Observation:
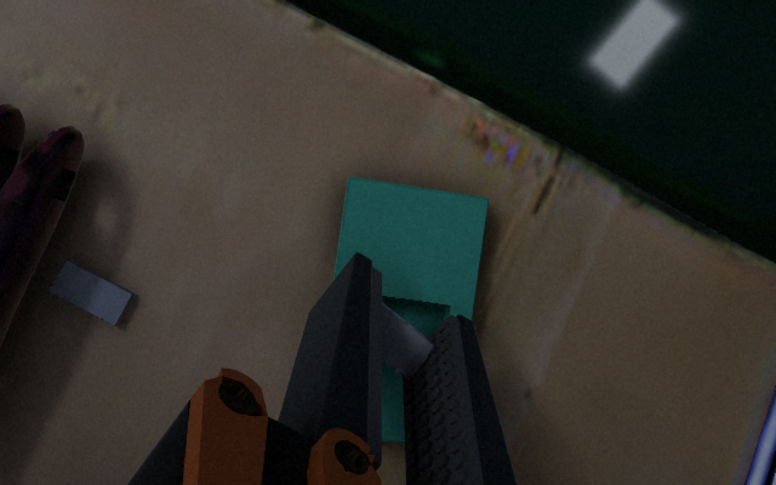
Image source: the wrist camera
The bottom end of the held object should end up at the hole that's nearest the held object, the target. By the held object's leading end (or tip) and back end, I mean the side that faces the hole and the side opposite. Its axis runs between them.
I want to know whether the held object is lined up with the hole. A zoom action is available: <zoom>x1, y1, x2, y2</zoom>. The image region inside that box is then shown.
<zoom>170, 195, 460, 485</zoom>
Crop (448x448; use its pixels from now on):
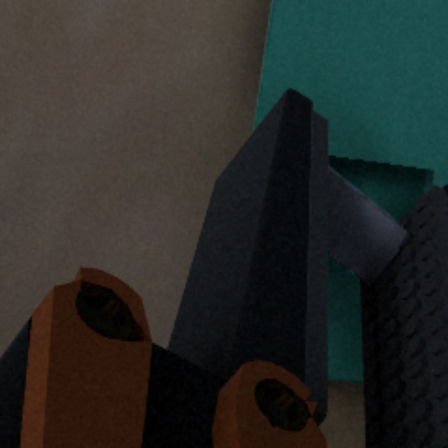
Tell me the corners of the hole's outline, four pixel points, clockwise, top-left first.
x=319, y=154, x=434, y=170, x=426, y=230, x=310, y=215
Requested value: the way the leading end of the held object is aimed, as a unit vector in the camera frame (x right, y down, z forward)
[-0.24, -0.15, 0.96]
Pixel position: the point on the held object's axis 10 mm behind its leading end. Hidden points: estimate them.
x=340, y=219
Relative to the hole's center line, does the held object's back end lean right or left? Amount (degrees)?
8° right
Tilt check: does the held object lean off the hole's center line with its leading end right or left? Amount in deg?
8° left
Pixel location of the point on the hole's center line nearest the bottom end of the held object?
x=389, y=202
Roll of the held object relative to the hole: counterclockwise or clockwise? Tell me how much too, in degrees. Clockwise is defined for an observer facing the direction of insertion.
31° clockwise
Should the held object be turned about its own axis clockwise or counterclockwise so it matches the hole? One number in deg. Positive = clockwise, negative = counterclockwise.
-31
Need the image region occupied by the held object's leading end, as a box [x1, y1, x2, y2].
[258, 141, 390, 263]
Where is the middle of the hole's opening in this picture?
x=372, y=192
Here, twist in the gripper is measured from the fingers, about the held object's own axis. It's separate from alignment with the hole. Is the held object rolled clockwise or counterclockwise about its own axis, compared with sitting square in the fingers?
clockwise
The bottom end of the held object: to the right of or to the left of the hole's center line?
left
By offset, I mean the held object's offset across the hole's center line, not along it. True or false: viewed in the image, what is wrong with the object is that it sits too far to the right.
False
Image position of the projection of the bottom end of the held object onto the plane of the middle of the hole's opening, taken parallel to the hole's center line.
x=314, y=192
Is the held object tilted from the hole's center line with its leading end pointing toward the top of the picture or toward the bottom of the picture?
up
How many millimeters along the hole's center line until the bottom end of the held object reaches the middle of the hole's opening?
Can't tell exactly when looking along the axis: roughly 15 to 37 mm. A look from the side would settle it.
